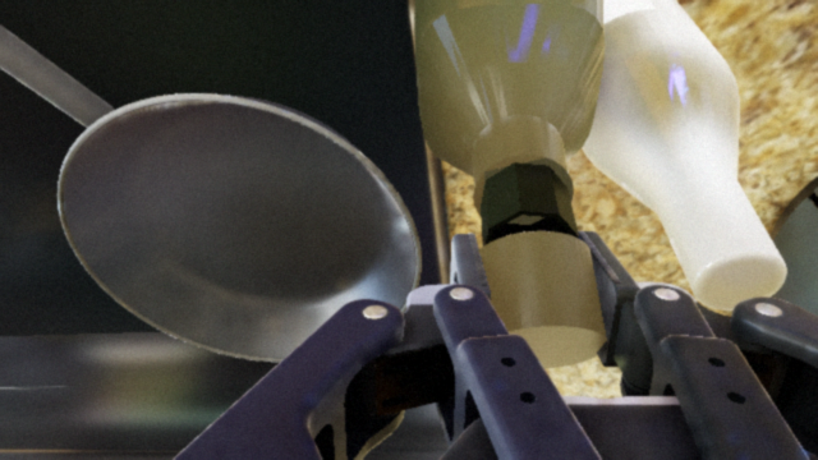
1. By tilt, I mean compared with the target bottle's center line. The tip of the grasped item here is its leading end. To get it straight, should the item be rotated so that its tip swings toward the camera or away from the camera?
Away from the camera
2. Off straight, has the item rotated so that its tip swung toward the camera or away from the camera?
Toward the camera
